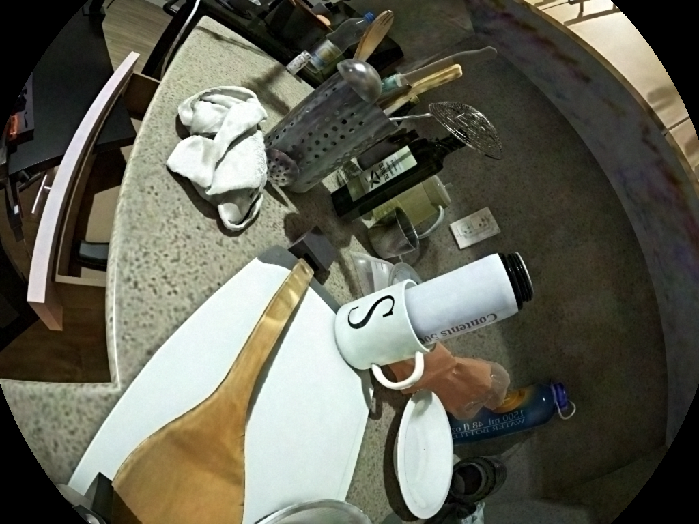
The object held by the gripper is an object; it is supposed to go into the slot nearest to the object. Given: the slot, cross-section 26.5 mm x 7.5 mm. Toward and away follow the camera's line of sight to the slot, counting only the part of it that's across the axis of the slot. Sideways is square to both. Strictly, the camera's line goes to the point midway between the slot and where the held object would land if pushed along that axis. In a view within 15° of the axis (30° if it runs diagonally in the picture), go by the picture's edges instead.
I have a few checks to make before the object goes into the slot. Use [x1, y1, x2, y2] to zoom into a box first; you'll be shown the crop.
[250, 240, 350, 340]
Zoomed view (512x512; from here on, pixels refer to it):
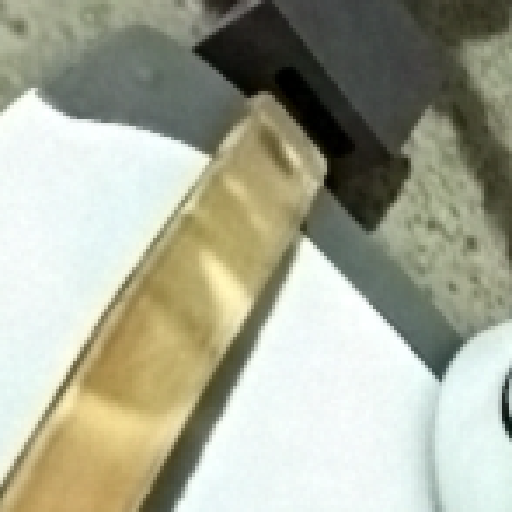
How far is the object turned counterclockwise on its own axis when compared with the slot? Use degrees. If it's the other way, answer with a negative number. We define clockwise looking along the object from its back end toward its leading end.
2
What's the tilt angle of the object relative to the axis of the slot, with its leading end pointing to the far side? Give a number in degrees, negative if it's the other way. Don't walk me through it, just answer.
15
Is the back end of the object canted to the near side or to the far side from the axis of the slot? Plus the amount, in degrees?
15 deg to the near side
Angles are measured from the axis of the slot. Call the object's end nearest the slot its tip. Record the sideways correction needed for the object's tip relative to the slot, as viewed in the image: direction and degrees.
Right, 3°
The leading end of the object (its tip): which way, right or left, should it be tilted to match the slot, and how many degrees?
Right, 3°
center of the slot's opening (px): (314, 112)
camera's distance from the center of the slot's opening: 31.8 cm
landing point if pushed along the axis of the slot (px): (311, 104)
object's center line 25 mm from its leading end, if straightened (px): (245, 189)
